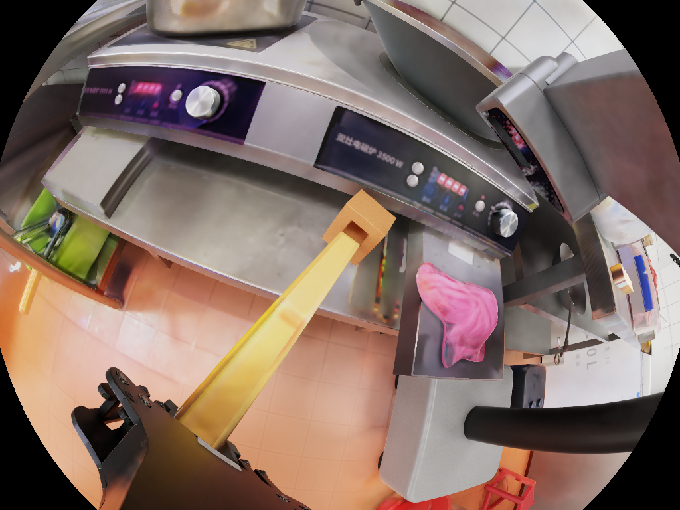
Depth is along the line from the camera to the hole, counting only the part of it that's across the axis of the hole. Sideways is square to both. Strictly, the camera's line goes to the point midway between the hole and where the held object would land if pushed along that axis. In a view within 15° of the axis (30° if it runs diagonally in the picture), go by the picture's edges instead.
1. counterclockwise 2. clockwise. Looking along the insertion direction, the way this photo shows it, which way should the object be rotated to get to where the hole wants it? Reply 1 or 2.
2

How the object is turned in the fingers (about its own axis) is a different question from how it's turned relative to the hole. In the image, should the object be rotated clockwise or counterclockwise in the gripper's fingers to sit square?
clockwise

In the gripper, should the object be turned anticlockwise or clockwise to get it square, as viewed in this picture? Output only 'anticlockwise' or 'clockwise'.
clockwise

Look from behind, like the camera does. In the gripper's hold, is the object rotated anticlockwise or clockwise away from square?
It's rotated anticlockwise by 12.6 degrees.

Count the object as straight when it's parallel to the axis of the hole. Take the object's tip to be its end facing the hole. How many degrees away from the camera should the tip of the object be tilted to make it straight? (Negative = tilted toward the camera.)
-4.5°

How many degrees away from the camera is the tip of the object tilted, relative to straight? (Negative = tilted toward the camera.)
4.5°
